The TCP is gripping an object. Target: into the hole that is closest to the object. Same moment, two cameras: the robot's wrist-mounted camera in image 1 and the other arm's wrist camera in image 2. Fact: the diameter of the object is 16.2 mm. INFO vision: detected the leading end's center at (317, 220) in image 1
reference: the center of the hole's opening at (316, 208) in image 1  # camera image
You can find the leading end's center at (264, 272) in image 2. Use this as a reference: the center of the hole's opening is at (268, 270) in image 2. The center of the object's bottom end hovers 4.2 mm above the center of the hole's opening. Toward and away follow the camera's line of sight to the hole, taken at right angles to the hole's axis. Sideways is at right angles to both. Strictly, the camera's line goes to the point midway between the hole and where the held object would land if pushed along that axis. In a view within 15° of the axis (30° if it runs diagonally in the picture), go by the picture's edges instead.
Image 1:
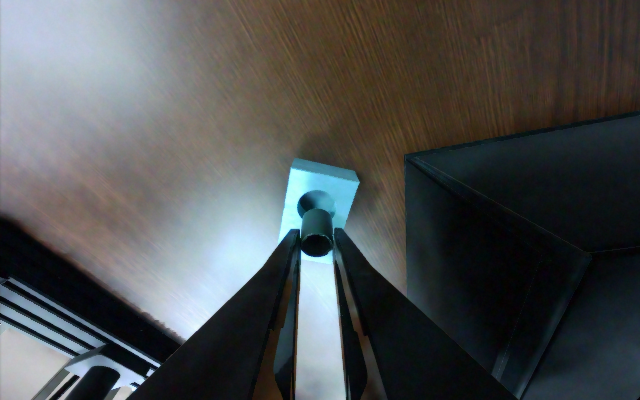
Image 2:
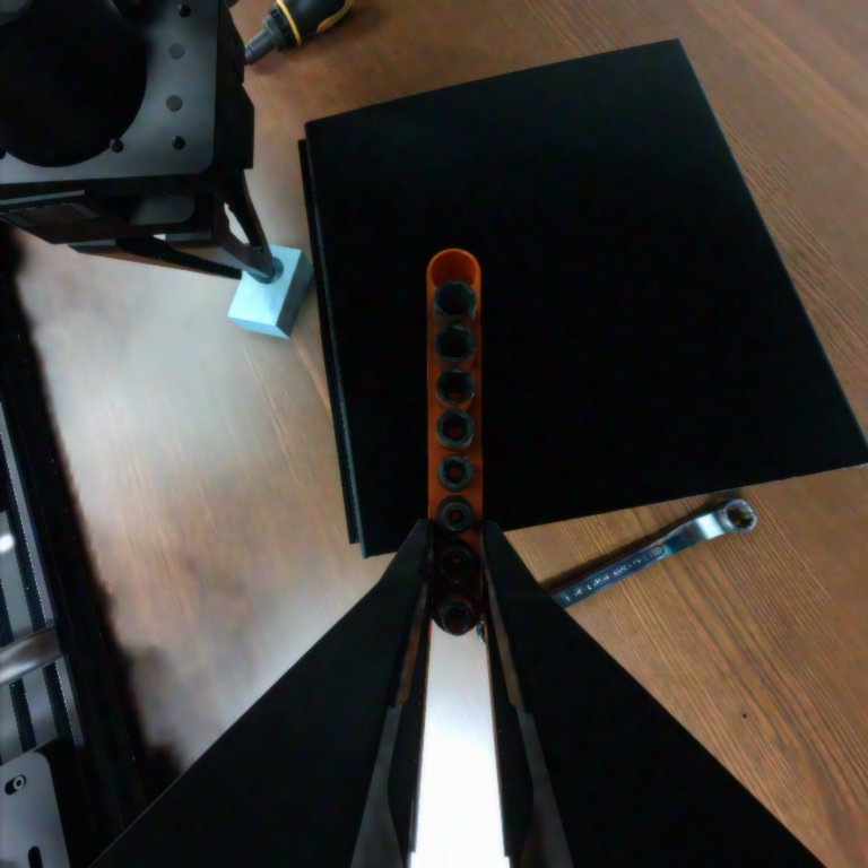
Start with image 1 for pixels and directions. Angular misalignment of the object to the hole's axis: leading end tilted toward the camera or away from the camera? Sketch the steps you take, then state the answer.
Leading end at (317, 220)
10 mm back along its center line: (317, 232)
If it were straight, that would be at (317, 231)
The difference has a component of 1.6 px away from the camera
At about 1.66 px/mm, that's 1.6 / 1.66 = 1.0 mm
Its tail end leans asin(1.0 / 10) = 6° that way, so its leading end points toward the camera
Answer: Toward

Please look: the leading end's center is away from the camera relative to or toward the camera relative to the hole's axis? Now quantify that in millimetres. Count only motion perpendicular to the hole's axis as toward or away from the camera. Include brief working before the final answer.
Image 1: leading end at (317, 220), hole at (316, 208)
Image 2: leading end at (264, 272), hole at (268, 270)
Let g be the gap along the axis, d the offset away from image 1's camera, and s the offset to the right in image 1
s ≈ 0.4 mm
In image 1 it looks 6.4 mm out along the axis: 0.49 g + 0.87 d = 6.4
In image 2 it looks 0.3 mm out along the axis: 0.73 g - 0.5 d - 0.46 s = 0.3
Solving: g = 4.1 mm, d = 5.0 mm
Answer: Away, 5.0 mm
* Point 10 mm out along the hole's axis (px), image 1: (316, 217)
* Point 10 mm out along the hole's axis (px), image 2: (259, 259)
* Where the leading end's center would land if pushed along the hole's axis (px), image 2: (268, 276)
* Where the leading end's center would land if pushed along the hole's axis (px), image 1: (317, 216)

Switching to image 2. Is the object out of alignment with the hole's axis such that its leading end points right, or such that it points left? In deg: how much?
Right, 4°
